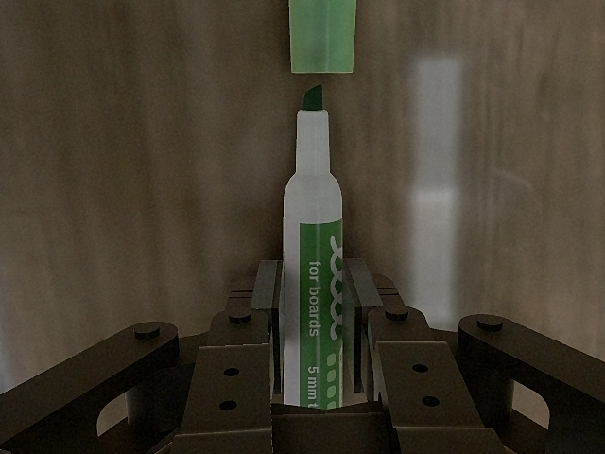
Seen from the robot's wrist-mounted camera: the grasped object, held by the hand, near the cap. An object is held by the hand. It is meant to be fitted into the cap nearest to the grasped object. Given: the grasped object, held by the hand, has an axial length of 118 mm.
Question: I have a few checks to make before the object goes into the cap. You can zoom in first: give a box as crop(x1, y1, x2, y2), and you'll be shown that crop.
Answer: crop(210, 50, 380, 220)
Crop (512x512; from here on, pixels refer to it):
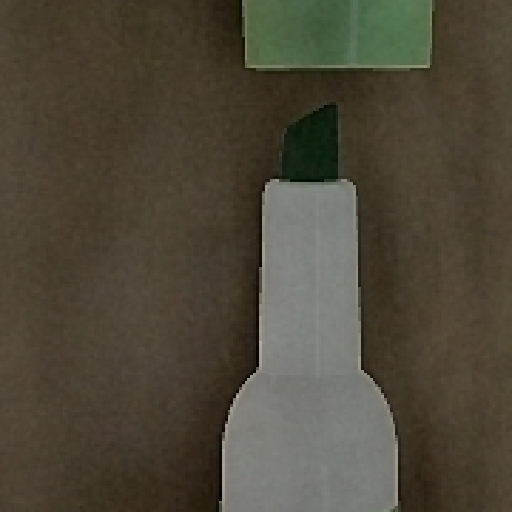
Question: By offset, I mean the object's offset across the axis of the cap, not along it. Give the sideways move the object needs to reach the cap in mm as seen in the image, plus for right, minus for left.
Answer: +2 mm
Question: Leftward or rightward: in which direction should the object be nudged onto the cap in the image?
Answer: Rightward
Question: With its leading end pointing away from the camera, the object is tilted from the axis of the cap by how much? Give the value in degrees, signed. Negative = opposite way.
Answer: 1
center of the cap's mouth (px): [337, 67]
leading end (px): [319, 103]
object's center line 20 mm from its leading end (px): [319, 336]
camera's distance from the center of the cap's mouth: 14.5 cm
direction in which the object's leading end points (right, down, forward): [-0.01, -0.97, -0.25]
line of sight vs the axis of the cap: 89°
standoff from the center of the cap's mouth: 3 mm
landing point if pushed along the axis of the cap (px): [319, 67]
